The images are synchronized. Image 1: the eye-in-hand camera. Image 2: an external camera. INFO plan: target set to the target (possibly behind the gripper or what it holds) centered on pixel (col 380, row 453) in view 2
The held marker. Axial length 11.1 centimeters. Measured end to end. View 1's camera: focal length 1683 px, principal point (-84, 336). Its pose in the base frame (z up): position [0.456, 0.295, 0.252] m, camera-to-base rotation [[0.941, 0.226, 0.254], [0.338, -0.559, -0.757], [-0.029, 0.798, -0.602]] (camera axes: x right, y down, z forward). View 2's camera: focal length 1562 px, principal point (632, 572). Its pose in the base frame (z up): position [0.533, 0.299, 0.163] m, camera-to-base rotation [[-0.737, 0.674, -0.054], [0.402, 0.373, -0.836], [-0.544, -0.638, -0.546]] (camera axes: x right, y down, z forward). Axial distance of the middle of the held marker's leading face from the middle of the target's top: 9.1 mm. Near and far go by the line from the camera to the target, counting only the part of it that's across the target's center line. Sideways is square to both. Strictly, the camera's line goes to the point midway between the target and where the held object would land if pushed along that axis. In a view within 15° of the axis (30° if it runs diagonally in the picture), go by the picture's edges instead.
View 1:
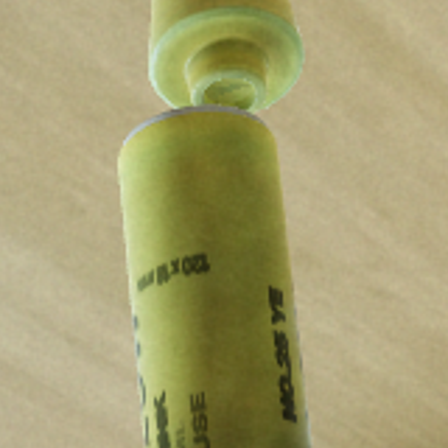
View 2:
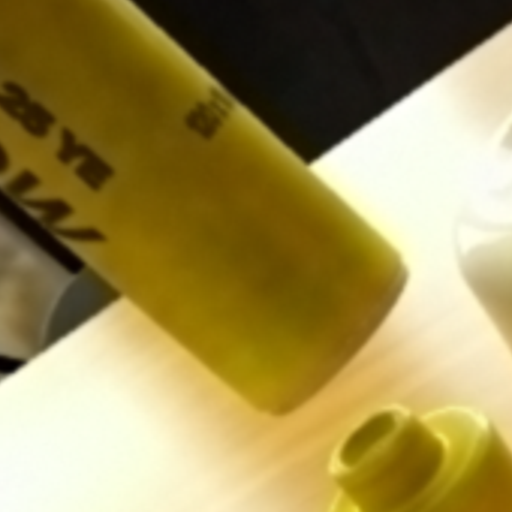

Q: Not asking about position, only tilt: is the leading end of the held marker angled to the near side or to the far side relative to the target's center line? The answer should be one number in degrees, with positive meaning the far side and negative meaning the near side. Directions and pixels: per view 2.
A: -10

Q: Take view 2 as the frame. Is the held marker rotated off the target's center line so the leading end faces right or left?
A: Right

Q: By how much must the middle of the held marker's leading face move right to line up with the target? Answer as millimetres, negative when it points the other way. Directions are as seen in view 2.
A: -4.0

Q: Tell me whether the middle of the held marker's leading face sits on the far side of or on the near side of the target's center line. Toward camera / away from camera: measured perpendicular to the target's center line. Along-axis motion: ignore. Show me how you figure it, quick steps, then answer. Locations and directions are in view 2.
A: View 2: leading end at (341, 343), target at (380, 453)
View 1: leading end at (196, 144), target at (228, 86)
Let g be the gap along the axis, d the offset away from view 2's camera, and s the offset to the right in view 2
s ≈ 4.0 mm
In view 2 it looks 9.1 mm out along the axis: 0.92 g + 0.4 d - 0.01 s = 9.1
In view 1 it looks -4.5 mm across the axis (right is positive): -0.54 d - 0.84 s = -4.5
Solving: g = 9.0 mm, d = 2.1 mm
=> Far side
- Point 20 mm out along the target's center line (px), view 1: (243, 212)
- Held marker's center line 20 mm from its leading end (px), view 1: (211, 297)
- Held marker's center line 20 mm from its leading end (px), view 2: (155, 175)
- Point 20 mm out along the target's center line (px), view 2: (223, 285)
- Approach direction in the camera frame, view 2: [0.54, 0.64, 0.55]
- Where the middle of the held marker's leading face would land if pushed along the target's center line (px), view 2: (407, 416)
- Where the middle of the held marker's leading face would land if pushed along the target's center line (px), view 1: (190, 89)
